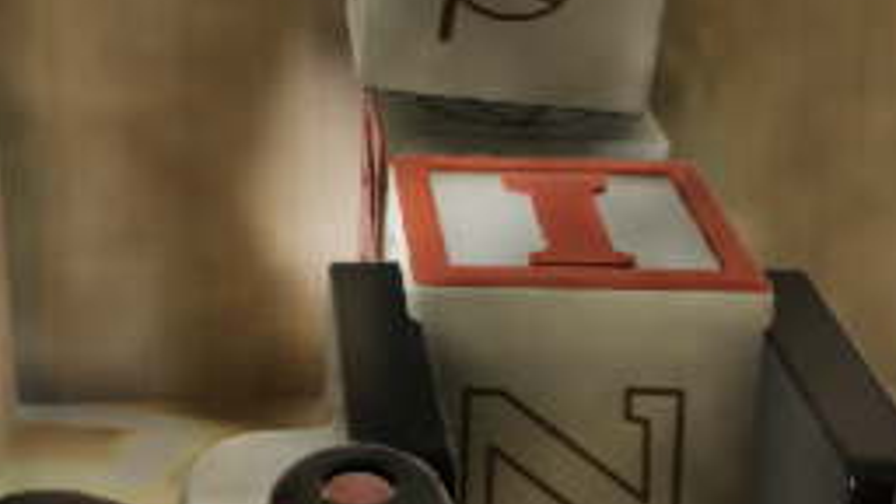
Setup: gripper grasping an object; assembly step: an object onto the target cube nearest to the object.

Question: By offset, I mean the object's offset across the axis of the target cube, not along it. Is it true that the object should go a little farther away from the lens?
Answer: Yes
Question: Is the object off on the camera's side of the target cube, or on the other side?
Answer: the camera's side
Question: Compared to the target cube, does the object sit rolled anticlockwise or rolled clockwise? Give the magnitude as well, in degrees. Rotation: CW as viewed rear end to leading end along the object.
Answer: 0°
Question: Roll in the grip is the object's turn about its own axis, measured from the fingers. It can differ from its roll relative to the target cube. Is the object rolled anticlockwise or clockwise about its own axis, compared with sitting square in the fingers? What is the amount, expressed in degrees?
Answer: 1° clockwise
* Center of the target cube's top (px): [520, 275]
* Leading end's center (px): [533, 304]
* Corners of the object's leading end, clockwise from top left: [388, 151], [697, 157], [672, 450], [376, 444]
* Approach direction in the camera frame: [0.00, -0.25, 0.97]
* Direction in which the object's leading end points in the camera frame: [-0.01, -0.25, 0.97]
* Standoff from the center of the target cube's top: 14.6 mm
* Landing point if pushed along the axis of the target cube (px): [515, 244]
